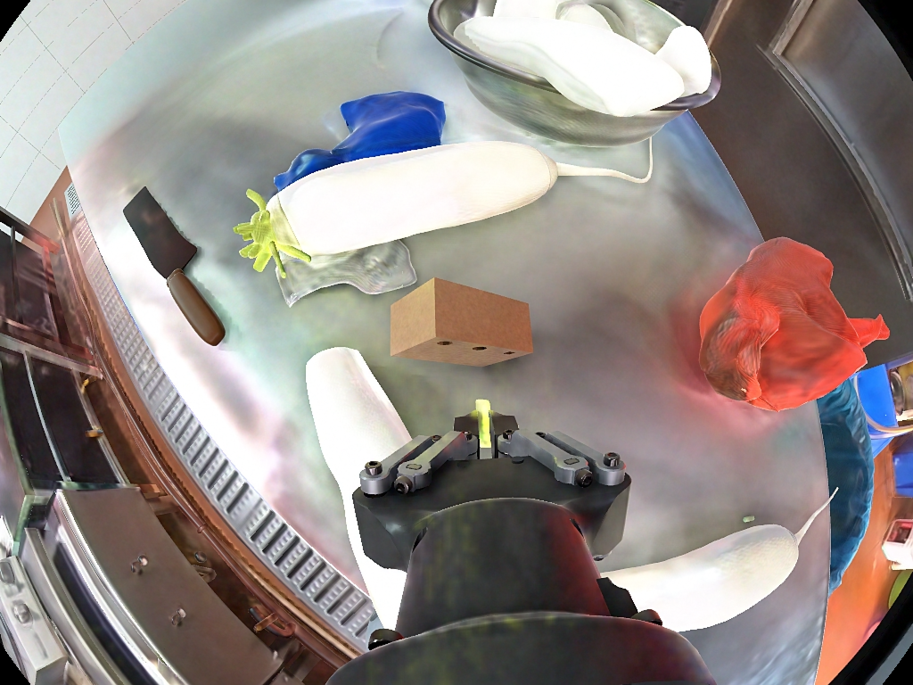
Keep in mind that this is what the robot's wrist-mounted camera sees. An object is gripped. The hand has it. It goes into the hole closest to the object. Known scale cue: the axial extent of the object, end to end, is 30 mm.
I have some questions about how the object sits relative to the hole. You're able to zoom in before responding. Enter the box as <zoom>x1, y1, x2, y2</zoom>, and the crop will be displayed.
<zoom>390, 320, 540, 470</zoom>
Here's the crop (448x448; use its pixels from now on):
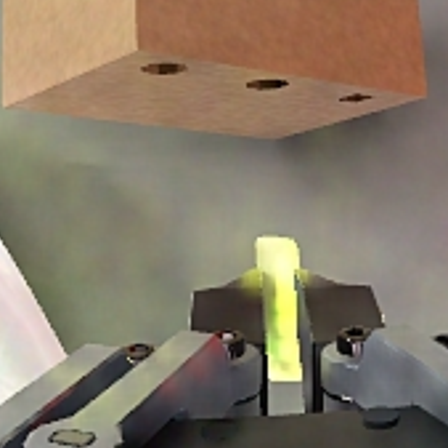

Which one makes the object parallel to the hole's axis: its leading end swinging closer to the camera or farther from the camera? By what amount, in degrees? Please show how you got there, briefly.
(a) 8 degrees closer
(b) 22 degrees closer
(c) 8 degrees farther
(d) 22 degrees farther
If it were straight, the object would be seen about 84° from end-on
It's seen about 76° from end-on
Its back end leans 84 - 76 = 8° closer to the camera, so its leading end points farther from the camera
So: a

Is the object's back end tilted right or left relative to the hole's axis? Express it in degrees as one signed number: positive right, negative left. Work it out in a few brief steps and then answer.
Leading end at [275, 236]
20 mm back along its center line: [279, 332]
If it were straight, that would be at [280, 334]
The difference has a component of 0.7 px left
At about 4.95 px/mm, that's 0.7 / 4.95 = 0.1 mm
Its back end leans asin(0.1 / 20) = 0° that way
So: 0

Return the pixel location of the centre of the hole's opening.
[267, 84]

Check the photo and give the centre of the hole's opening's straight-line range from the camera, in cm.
23.7 cm

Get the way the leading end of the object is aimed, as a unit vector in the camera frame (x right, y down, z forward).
[-0.02, -0.92, 0.39]

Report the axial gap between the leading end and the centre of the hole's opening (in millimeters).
32.1 mm

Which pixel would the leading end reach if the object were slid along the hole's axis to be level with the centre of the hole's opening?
[267, 84]
